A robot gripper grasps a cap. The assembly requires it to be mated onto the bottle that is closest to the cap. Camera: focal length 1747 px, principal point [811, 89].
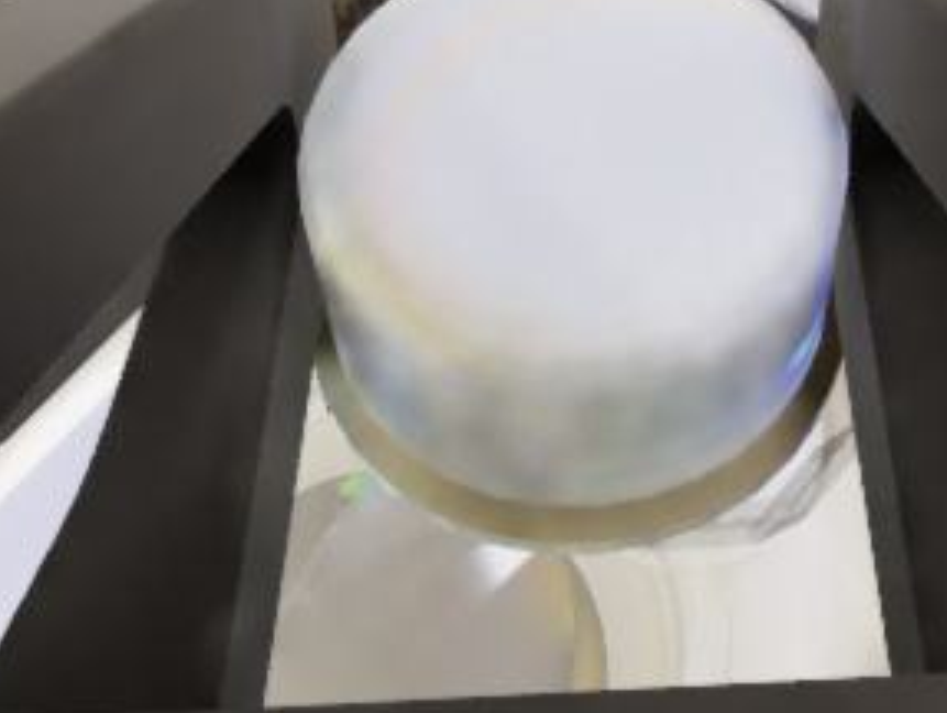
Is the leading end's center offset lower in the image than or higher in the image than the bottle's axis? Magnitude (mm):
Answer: lower, 4.8 mm
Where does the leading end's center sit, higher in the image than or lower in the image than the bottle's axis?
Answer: lower
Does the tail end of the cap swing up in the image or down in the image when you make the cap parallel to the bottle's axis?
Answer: down
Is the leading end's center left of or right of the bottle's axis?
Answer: left
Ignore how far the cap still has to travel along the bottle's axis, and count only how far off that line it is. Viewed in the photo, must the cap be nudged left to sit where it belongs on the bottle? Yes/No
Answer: No
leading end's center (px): [583, 305]
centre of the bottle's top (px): [735, 369]
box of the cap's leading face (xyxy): [312, 99, 846, 554]
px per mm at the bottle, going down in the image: 12.2
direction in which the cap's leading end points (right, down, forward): [-0.08, 0.63, 0.77]
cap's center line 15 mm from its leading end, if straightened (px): [636, 228]
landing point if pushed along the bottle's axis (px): [510, 411]
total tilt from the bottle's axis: 20°
